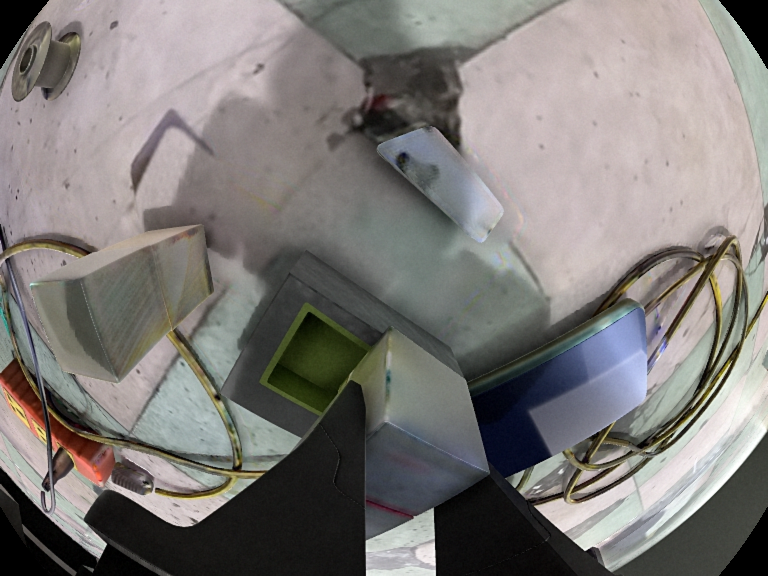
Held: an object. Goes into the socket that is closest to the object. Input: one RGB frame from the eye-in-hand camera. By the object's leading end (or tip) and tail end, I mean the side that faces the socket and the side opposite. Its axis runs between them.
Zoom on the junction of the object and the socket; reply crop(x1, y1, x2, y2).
crop(170, 166, 580, 576)
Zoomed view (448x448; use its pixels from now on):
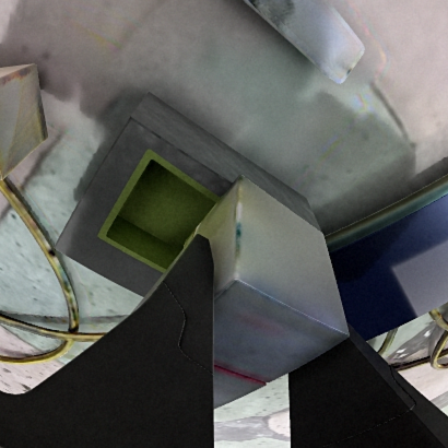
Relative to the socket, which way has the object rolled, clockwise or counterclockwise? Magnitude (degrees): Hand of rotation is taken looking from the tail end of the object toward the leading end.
0.4° counterclockwise
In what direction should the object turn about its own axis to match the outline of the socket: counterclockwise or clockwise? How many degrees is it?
0.4° clockwise
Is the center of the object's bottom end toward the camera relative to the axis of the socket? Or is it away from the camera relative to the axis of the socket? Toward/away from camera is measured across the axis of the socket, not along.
toward
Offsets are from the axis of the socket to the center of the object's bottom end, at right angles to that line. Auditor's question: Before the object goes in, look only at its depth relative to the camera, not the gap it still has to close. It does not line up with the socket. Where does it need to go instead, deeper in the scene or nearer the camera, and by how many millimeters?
Deeper in the scene, 2.3 mm
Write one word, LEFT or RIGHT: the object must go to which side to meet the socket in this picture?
LEFT
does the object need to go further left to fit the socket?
yes
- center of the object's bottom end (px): (254, 237)
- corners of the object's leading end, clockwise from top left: (241, 173), (329, 232), (264, 285), (180, 239)
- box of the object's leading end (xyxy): [180, 173, 329, 285]
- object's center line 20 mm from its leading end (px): (254, 280)
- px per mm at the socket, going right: 2.7
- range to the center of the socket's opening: 12.2 cm
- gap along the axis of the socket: 7.4 mm
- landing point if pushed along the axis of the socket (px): (252, 224)
